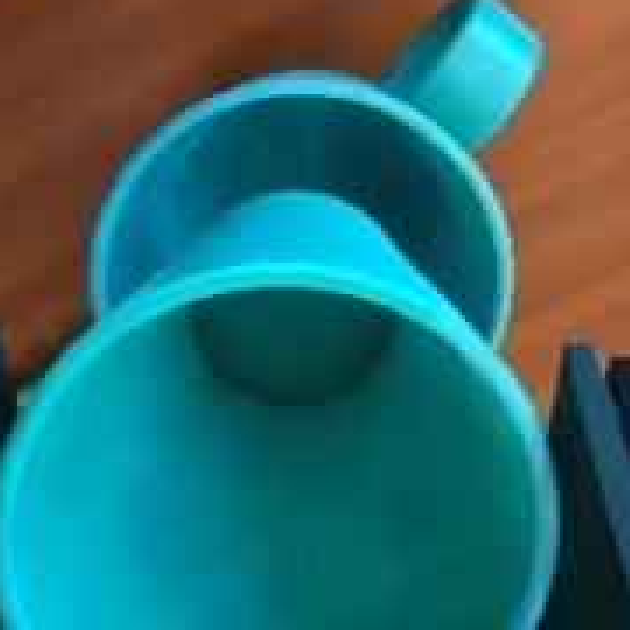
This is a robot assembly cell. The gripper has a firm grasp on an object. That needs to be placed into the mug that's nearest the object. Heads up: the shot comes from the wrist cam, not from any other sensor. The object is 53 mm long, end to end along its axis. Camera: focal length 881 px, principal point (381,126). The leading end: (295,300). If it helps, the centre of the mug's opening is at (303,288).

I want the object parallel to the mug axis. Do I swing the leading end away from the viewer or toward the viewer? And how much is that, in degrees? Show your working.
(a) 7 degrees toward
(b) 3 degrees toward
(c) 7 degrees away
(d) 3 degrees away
If it were straight, the object would be seen about 26° from end-on
It's seen about 19° from end-on
Its back end leans 26 - 19 = 7° toward the viewer, so its leading end points away from the viewer
Final answer: a
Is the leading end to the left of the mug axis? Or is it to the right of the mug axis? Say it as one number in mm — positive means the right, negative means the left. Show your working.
Leading end at (295,300), mug at (303,288)
Gap along the axis ≈ 4.6 mm
Pushed straight in, it lands at (296,285)
Its miss has a component of 7.7 px to the left
Scale that way ≈ 7.29 px/mm
Offset = 7.7 / 7.29 = 1.1 mm
Final answer: -1.1
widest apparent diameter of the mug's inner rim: 398 px
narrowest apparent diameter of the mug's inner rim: 363 px
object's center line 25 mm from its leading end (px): (290,380)
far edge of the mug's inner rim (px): (289,461)
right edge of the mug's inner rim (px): (498,301)
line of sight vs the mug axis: 25 degrees
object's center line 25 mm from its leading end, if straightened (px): (285,405)
